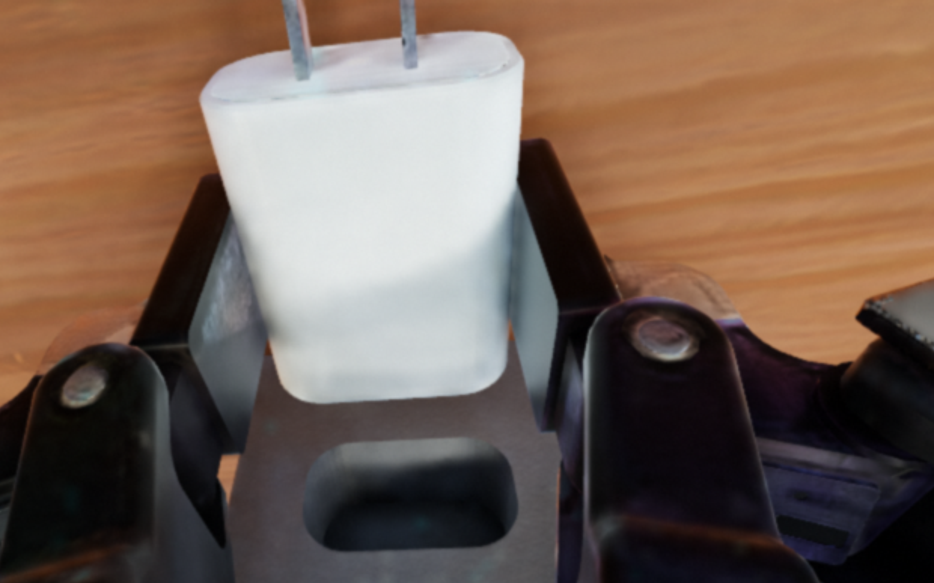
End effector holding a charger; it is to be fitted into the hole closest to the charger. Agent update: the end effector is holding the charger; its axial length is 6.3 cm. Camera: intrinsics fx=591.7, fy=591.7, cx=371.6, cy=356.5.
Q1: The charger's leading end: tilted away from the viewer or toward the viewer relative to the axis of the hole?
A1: Toward
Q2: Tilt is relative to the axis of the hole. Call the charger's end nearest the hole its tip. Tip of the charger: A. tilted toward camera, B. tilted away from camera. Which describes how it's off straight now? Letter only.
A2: A
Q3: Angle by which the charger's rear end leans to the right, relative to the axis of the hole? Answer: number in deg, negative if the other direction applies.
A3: -1
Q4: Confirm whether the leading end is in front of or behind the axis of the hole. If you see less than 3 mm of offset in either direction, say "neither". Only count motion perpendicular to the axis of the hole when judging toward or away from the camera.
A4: Behind
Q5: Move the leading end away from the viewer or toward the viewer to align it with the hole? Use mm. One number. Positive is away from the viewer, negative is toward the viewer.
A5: -11.3
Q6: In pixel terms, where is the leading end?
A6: (391, 354)
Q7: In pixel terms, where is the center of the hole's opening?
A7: (408, 490)
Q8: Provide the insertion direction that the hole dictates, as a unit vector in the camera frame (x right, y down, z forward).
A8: [0.10, 0.73, 0.68]
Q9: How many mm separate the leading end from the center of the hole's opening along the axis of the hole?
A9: 24.8 mm
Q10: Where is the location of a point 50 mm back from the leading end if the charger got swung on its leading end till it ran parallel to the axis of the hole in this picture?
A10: (359, 42)
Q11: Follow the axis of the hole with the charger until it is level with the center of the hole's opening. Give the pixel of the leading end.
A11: (400, 443)
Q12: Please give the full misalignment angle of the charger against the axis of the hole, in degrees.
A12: 2°
